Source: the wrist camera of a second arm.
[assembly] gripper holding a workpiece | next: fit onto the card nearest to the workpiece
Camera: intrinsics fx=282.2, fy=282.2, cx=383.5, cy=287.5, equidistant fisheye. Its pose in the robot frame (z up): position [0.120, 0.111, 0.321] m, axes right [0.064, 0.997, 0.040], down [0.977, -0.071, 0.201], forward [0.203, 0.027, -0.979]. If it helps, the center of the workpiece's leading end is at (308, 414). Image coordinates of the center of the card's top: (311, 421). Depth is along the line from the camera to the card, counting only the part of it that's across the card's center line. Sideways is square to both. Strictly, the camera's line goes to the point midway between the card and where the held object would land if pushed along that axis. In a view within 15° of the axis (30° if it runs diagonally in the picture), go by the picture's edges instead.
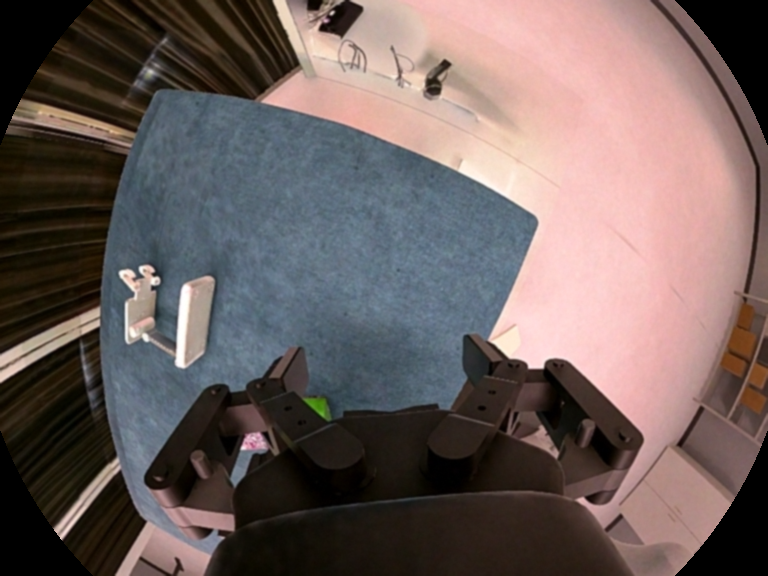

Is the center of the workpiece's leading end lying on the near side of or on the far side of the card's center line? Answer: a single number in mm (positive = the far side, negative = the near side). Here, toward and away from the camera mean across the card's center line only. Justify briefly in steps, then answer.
Leading end at (308, 414), card at (311, 421)
Gap along the axis ≈ 10.0 mm
Pushed straight on, it lands at (309, 409)
Its miss has a component of 10.1 px to the near side
Scale that way ≈ 0.53 px/mm
Offset = 10.1 / 0.53 = 19.1 mm
Final answer: -19.1
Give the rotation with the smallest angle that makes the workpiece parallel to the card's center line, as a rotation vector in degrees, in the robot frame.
[1, -13, 0]
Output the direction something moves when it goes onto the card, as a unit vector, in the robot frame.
[0.00, 0.00, -1.00]
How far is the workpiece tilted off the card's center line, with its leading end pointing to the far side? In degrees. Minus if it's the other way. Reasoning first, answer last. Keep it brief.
If it were straight, the workpiece would be seen about 39° from end-on
It's seen about 51° from end-on
Its back end leans 51 - 39 = 12° to the far side, so its leading end points to the near side
Final answer: -12
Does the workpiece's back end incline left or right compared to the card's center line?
right
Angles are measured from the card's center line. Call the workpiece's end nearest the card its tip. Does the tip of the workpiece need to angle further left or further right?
Further right
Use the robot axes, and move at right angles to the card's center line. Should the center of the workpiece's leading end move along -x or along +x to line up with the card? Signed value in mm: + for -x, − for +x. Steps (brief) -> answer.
Move right ≈ 7.4 mm, along [0.40, 0.92, 0.00]
Move to the far side ≈ 19.1 mm, along [0.92, -0.40, 0.00]
x: 7.4 × 0.4 + 19.1 × 0.92 = 20.5 mm
Final answer: -20.5
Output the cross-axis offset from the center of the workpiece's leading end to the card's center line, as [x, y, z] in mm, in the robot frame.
[20.5, -0.8, 0.0]
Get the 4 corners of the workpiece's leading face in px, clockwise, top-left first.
(280, 398), (325, 397), (334, 427), (293, 428)
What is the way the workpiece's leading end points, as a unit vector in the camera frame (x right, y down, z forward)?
[-0.07, -0.41, 0.91]
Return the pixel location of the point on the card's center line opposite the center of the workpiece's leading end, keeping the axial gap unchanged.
(310, 425)
